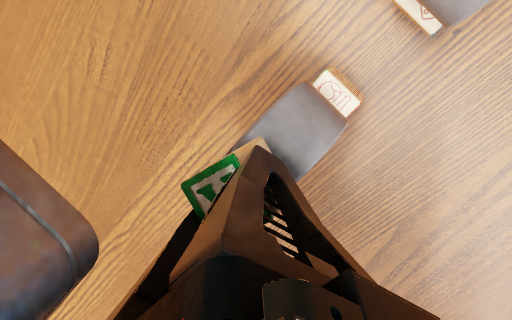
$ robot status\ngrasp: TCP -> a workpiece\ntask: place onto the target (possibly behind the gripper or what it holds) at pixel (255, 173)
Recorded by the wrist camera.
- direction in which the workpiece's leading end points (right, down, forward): [0.36, -0.27, 0.89]
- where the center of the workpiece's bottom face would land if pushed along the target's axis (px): [255, 174]
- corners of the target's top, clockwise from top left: [241, 136], [292, 186], [268, 208], [220, 161]
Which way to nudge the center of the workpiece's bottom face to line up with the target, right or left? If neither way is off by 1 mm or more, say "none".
none
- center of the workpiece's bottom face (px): [252, 177]
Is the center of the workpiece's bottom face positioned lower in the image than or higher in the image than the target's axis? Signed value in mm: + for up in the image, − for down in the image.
-0.6
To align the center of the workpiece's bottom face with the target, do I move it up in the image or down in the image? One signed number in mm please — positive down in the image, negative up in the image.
-0.6
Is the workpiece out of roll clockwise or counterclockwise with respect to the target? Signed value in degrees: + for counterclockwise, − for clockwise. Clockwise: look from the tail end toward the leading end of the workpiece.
-15
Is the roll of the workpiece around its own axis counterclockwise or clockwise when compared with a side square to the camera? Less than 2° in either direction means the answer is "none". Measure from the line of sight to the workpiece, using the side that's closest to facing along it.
clockwise
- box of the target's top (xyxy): [220, 136, 292, 208]
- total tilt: 3°
